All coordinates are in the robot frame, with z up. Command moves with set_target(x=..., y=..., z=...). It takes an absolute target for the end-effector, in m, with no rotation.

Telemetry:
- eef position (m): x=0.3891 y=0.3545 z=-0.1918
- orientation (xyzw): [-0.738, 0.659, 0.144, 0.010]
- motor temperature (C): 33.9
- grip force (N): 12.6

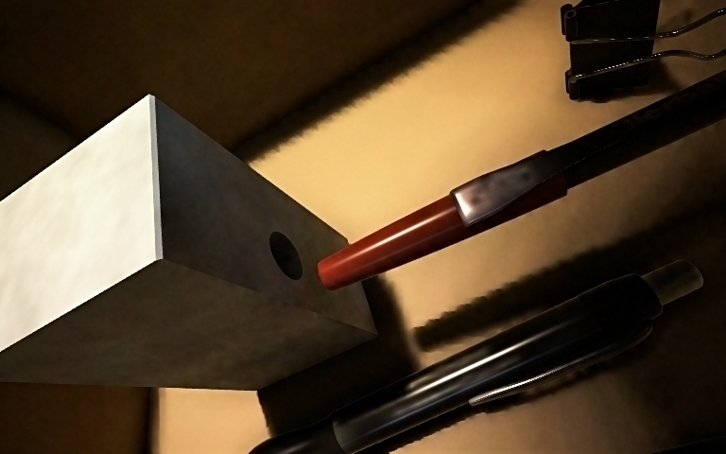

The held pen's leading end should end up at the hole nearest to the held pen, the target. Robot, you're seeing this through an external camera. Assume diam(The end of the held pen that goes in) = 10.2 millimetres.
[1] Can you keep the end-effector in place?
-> set_target(x=0.3891, y=0.3545, z=-0.1918)
